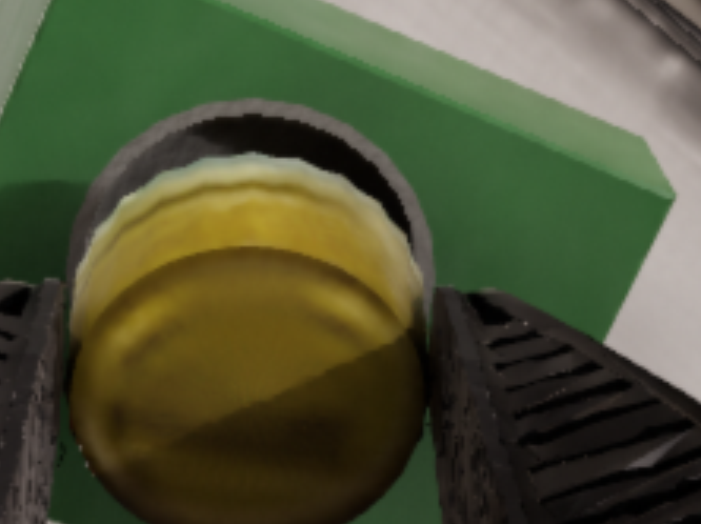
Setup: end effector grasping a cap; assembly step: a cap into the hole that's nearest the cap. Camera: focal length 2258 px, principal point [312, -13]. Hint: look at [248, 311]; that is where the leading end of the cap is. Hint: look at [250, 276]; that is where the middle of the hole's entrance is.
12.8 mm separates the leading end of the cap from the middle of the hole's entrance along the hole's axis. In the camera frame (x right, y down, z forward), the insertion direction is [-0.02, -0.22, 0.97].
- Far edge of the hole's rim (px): [249, 433]
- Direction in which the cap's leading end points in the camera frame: [-0.02, -0.37, 0.93]
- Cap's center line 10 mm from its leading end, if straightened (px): [248, 359]
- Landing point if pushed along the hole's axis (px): [249, 256]

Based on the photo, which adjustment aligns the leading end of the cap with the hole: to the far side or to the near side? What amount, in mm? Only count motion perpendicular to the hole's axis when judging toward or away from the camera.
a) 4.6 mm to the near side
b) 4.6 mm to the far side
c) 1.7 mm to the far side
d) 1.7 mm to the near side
c

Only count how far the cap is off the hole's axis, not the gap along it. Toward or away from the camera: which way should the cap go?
Away from the camera

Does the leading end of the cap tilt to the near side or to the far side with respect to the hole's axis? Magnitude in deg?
Near side, 9°

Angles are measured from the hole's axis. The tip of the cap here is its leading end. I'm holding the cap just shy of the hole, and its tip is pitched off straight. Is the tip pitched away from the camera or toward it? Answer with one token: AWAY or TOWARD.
TOWARD
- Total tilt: 9°
